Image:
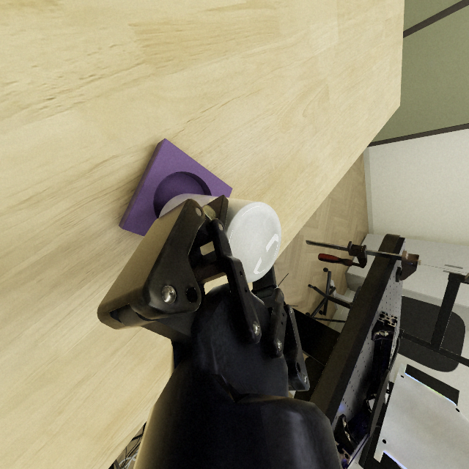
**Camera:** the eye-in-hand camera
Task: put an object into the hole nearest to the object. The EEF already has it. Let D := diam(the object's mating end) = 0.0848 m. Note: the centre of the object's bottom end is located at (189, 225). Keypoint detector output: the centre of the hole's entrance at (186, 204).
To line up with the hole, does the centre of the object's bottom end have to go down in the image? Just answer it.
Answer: no
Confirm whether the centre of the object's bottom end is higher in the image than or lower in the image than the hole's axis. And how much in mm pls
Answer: 26.9 mm lower
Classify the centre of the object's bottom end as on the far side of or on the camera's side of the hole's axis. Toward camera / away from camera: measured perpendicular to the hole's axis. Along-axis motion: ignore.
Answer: far side
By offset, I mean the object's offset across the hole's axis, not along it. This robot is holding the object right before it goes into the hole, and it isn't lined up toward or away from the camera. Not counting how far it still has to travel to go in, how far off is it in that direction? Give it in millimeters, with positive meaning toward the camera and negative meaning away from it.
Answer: -5.6 mm
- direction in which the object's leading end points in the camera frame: [-0.64, -0.16, 0.75]
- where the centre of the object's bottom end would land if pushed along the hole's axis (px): (186, 224)
